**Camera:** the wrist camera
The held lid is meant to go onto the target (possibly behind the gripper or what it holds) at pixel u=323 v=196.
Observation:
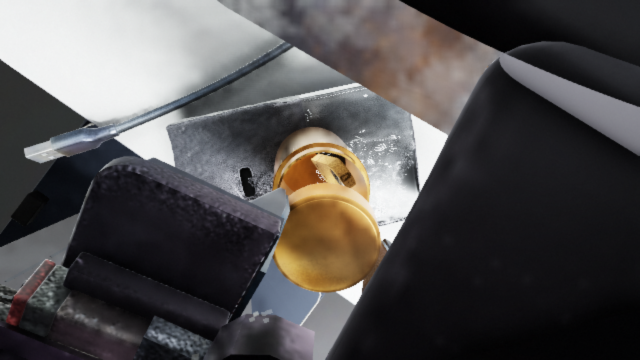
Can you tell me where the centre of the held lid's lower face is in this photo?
(325, 231)
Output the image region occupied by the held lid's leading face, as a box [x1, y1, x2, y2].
[272, 182, 377, 276]
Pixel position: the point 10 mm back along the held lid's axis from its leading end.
(325, 246)
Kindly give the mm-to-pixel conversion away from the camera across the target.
3.0
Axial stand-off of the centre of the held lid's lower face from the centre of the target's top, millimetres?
Hard to tell from nearly end-on: roughly 0 to 13 mm. A side view would help.
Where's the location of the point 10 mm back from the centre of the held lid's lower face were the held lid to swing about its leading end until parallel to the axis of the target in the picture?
(328, 241)
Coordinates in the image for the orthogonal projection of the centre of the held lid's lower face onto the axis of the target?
(324, 200)
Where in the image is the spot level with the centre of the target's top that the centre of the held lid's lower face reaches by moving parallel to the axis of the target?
(323, 226)
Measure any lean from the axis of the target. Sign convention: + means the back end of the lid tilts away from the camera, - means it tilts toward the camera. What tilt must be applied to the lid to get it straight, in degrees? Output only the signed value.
-8
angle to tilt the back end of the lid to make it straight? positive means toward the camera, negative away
+8°
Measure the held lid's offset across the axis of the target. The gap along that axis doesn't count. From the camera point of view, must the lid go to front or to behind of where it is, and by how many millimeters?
To front, 9.7 mm
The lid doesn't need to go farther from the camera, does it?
No, it doesn't.
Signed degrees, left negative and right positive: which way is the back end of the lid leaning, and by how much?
-7°
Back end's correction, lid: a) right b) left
a
